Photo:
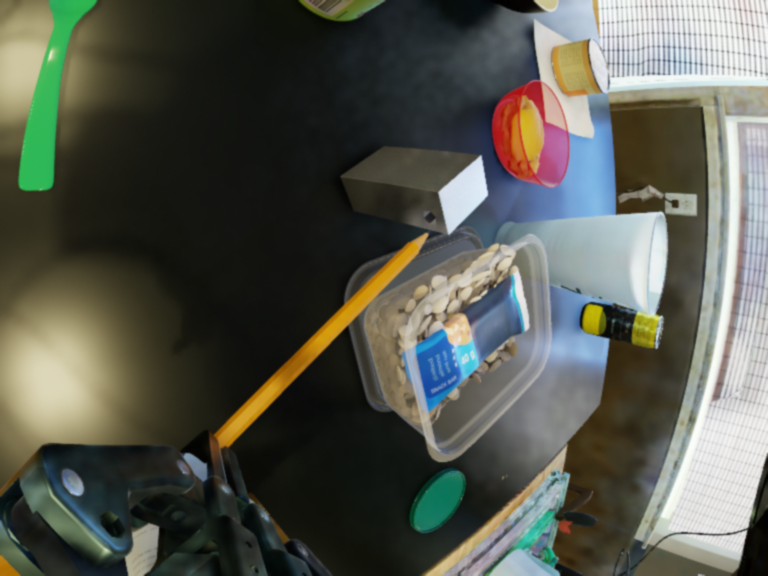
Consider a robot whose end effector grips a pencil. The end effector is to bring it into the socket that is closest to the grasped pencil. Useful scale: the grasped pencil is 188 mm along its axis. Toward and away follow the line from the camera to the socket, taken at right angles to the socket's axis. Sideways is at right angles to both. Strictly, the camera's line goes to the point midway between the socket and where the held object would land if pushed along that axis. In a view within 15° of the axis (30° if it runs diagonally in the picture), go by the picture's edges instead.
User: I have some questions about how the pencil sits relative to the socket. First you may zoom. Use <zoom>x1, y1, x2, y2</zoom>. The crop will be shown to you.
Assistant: <zoom>380, 180, 480, 280</zoom>
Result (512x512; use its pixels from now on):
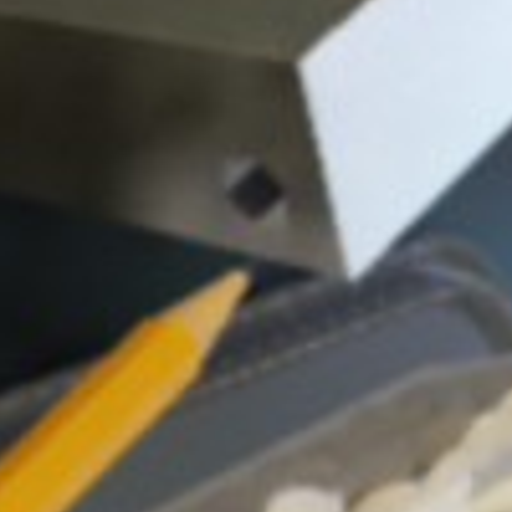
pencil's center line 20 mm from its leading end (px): (150, 367)
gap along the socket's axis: 14 mm
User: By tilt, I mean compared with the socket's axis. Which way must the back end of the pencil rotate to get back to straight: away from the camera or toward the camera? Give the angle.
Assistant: Away from the camera, 3°
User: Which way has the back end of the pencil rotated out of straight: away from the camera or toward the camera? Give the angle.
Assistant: Toward the camera, 3°
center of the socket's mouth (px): (254, 192)
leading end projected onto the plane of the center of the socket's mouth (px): (325, 196)
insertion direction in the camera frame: [0.65, -0.63, 0.42]
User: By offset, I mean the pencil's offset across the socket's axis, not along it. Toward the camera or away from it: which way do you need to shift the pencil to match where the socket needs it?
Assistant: Away
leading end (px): (255, 262)
